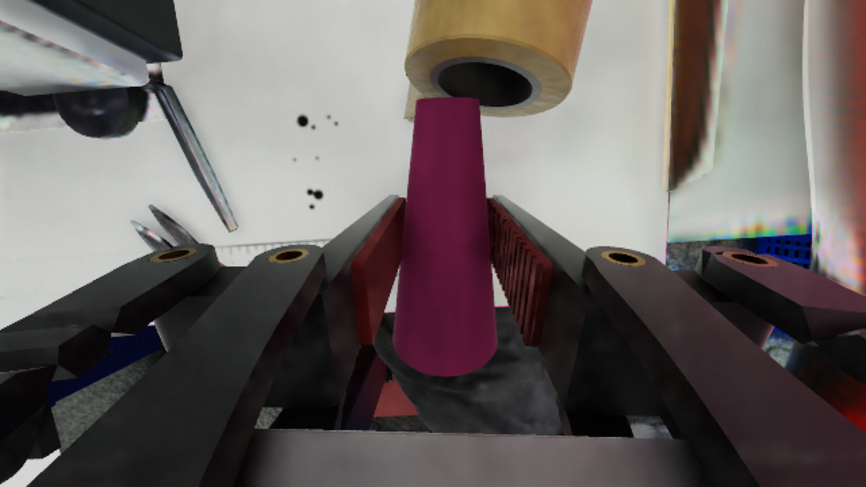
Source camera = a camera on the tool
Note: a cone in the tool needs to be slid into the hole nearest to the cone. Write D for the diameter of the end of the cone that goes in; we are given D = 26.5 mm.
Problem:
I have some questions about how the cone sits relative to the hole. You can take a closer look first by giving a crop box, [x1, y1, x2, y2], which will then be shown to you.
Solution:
[240, 0, 610, 370]
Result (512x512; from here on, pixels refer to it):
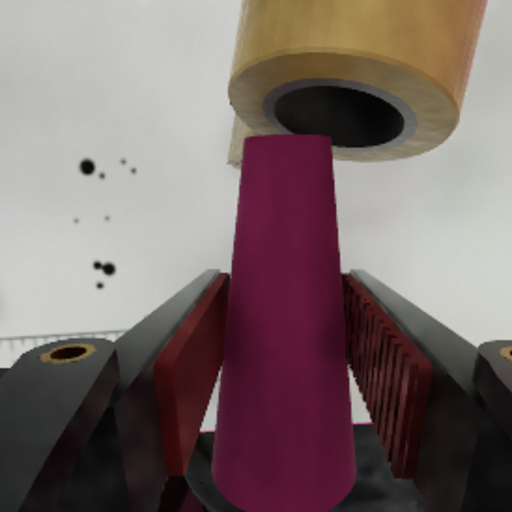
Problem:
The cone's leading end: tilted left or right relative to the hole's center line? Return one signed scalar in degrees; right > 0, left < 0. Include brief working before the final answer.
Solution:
Leading end at (287, 138)
50 mm back along its center line: (286, 326)
If it were straight, that would be at (251, 335)
The difference has a component of 31.6 px right
At about 3.54 px/mm, that's 31.6 / 3.54 = 8.9 mm
Its tail end leans asin(8.9 / 50) = 10° that way, so its leading end points left
Answer: -10
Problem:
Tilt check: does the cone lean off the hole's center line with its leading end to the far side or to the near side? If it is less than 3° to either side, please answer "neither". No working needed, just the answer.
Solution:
near side
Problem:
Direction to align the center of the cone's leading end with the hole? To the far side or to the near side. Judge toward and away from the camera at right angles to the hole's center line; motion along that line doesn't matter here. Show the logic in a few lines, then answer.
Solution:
Leading end at (287, 138), hole at (337, 121)
Gap along the axis ≈ 4.3 mm
Pushed straight in, it lands at (290, 120)
Its miss has a component of 6.8 px to the far side
Scale that way ≈ 1.83 px/mm
Offset = 6.8 / 1.83 = 3.7 mm
Answer: near side
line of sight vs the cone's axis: 86°
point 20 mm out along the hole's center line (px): (320, 208)
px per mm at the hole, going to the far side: 1.9
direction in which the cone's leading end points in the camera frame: [-0.01, -0.92, -0.39]
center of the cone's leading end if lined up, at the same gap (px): (333, 140)
